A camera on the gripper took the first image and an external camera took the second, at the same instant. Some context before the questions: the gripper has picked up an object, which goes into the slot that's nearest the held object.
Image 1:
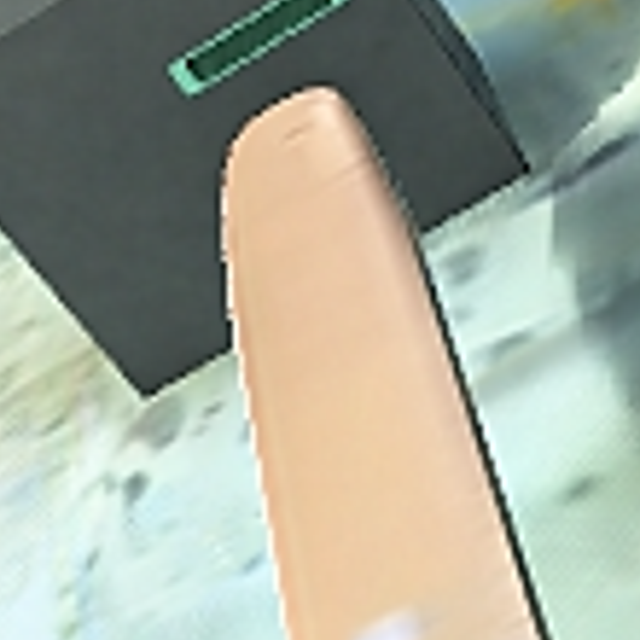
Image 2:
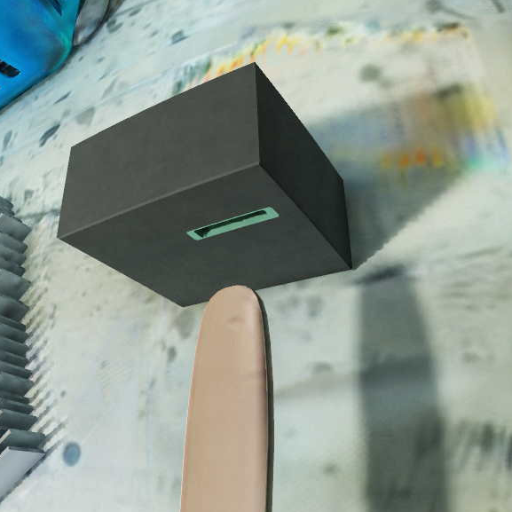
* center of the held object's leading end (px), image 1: (284, 113)
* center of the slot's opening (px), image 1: (259, 32)
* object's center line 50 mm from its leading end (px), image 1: (340, 333)
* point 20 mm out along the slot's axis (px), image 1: (282, 109)
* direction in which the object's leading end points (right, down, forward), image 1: [-0.06, -0.43, 0.90]
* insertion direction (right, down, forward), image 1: [-0.09, -0.47, 0.88]
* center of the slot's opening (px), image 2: (231, 224)
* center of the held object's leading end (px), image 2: (234, 289)
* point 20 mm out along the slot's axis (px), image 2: (231, 296)
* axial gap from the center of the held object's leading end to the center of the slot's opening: 17 mm
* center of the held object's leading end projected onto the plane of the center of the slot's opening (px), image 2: (233, 228)
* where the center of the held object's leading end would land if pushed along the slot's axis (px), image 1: (264, 48)
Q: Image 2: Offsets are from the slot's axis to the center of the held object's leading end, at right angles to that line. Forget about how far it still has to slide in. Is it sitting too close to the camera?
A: No
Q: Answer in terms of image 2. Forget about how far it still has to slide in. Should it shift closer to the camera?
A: Yes
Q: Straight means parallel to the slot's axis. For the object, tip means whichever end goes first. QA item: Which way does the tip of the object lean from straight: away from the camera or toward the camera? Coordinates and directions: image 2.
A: The tip leans 3° away from the camera.
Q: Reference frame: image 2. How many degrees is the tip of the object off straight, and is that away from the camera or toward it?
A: 3°, away from the camera
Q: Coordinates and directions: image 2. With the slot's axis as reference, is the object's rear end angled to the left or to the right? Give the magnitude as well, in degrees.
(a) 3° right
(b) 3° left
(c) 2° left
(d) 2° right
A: c
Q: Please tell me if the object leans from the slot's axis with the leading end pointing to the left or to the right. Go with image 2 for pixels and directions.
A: right
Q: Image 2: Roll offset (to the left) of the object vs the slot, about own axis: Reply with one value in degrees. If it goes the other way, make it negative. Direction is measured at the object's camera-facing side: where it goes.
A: -2
